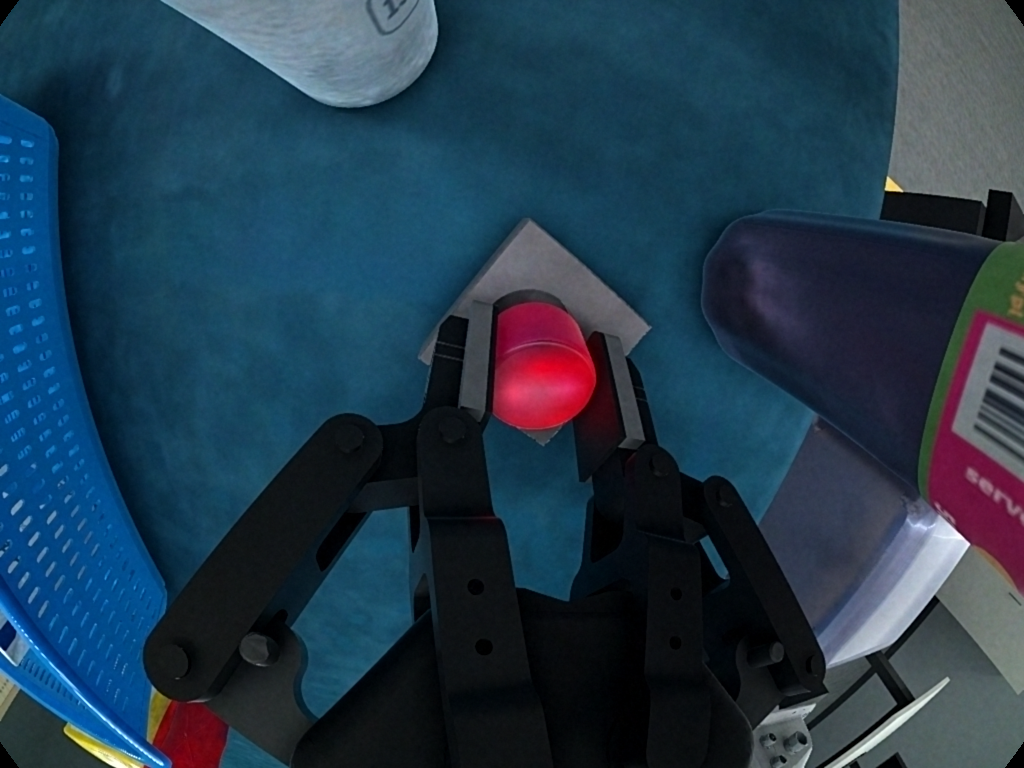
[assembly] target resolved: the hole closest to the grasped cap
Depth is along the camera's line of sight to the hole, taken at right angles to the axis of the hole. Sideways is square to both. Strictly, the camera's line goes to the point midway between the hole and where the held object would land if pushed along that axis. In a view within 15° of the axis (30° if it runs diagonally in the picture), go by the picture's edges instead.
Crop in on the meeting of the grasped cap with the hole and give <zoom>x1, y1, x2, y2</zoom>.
<zoom>400, 230, 610, 440</zoom>
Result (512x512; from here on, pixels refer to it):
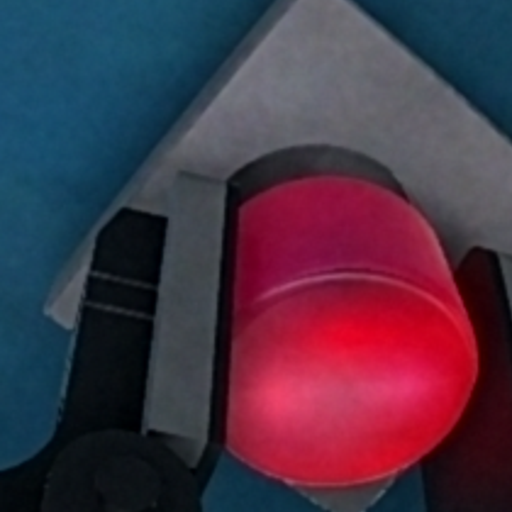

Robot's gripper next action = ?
Swing the grasped cap's rear end 7° to the right and 14° toward the viewer, pivoting on its leading end. Then guide it straight in.
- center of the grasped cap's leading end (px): [321, 289]
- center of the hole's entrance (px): [312, 267]
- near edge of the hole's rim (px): [262, 155]
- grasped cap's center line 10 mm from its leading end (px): [331, 338]
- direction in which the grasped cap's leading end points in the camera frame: [-0.07, -0.61, 0.79]
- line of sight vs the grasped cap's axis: 33°
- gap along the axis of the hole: 0.0096 m
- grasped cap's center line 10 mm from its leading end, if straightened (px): [333, 316]
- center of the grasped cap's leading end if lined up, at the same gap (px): [322, 290]
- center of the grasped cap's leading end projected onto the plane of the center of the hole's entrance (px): [311, 267]
